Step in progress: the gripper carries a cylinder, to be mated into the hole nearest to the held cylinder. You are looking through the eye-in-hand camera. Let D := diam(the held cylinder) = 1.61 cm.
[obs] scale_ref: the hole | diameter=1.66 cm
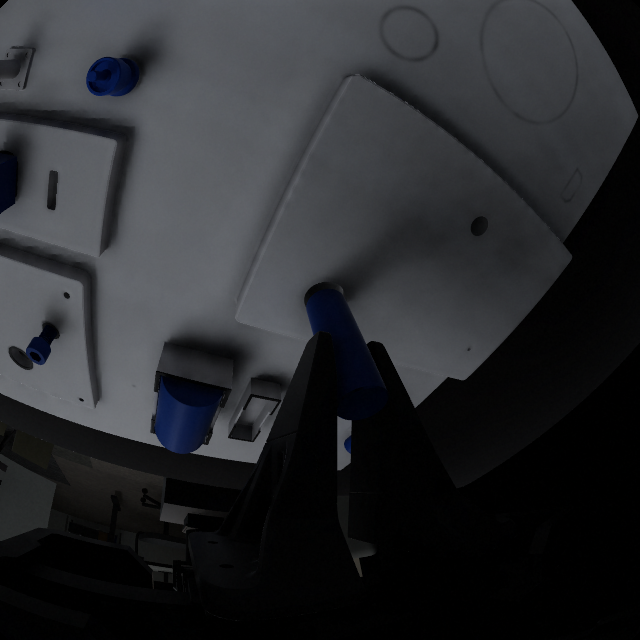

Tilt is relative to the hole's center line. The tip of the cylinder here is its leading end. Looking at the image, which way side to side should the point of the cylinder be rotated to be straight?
Right
